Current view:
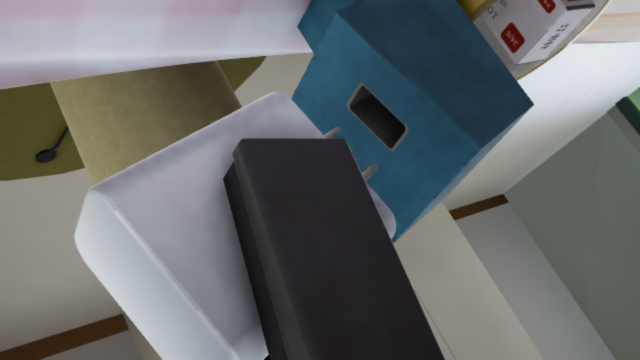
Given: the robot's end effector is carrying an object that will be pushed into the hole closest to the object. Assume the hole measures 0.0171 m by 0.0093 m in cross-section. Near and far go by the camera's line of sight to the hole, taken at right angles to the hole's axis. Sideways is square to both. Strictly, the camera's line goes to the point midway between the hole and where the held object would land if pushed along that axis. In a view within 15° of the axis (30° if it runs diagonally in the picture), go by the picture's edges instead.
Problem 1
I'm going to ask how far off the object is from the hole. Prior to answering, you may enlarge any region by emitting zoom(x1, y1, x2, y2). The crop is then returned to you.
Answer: zoom(160, 0, 450, 290)
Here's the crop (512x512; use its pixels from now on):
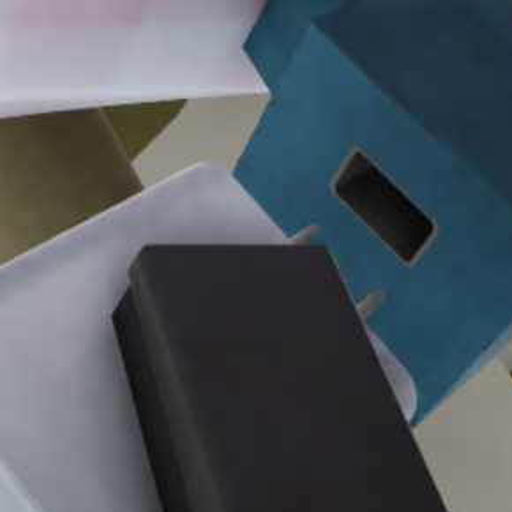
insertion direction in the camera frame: [0.63, -0.41, 0.66]

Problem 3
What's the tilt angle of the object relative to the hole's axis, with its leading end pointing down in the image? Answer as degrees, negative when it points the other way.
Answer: -1.1
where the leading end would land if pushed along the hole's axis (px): (407, 228)
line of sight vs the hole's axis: 40.9°
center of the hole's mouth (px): (382, 207)

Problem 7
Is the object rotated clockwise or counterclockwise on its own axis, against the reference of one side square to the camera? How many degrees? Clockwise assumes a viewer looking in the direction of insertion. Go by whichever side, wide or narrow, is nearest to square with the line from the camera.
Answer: 14.0° counterclockwise
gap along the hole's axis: 16.9 mm
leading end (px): (341, 270)
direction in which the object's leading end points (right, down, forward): [0.62, -0.43, 0.66]

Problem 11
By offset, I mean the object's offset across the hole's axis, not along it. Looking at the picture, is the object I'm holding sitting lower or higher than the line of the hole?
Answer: lower

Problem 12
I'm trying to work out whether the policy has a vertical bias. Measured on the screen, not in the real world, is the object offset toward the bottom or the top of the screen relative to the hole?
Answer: Bottom
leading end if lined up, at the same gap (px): (316, 247)
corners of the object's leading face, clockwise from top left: (316, 219), (388, 292), (366, 320), (296, 248)

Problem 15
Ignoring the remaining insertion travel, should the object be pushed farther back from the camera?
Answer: Yes.

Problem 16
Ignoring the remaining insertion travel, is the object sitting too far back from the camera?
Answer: No.
